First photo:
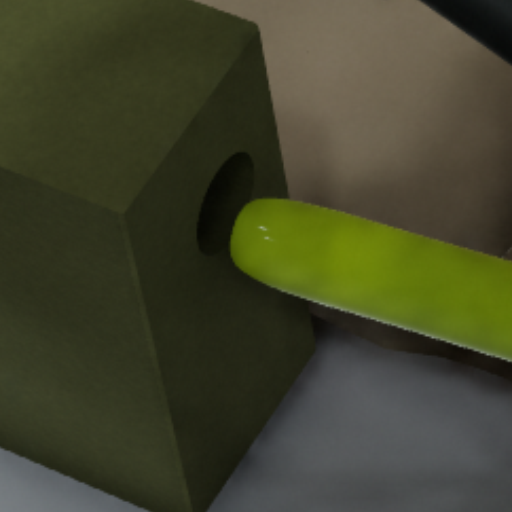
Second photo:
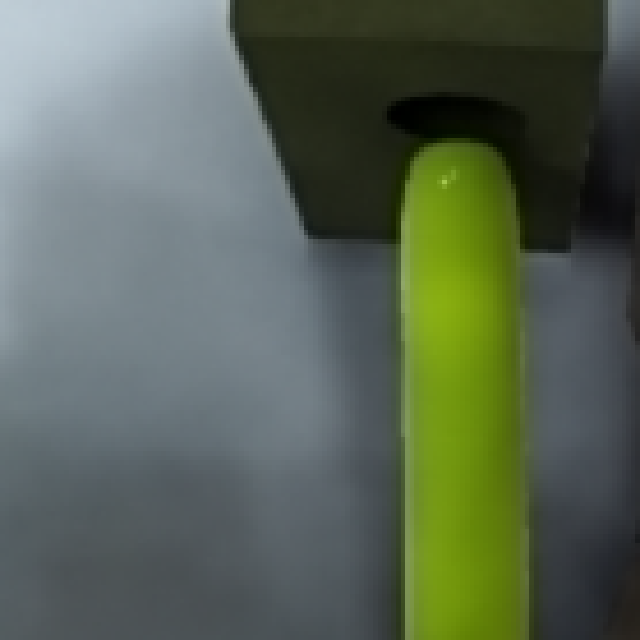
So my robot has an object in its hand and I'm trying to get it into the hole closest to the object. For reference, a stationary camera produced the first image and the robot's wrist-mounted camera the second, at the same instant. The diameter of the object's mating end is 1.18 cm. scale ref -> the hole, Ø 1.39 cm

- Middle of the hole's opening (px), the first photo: (225, 204)
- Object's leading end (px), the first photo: (241, 231)
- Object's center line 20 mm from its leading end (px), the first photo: (385, 273)
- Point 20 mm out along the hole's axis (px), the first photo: (364, 257)
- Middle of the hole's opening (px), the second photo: (456, 119)
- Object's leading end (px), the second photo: (457, 150)
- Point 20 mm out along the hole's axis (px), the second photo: (446, 314)
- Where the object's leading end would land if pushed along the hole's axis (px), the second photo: (458, 135)
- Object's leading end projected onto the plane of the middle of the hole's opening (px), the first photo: (230, 227)
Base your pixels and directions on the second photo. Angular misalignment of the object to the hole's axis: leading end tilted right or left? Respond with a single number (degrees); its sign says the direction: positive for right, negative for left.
-5
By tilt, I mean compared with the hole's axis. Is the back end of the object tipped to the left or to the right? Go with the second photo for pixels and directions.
right
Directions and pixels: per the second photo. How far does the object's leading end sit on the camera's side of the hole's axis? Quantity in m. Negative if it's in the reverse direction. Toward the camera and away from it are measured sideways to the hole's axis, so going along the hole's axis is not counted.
-0.0048
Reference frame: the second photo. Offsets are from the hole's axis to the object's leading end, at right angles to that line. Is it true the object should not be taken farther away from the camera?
Yes
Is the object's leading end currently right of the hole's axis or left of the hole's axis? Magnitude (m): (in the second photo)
Right, 0.0002 m
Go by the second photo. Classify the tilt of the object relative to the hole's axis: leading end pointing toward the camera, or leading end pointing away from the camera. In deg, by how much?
Away, 1 degree
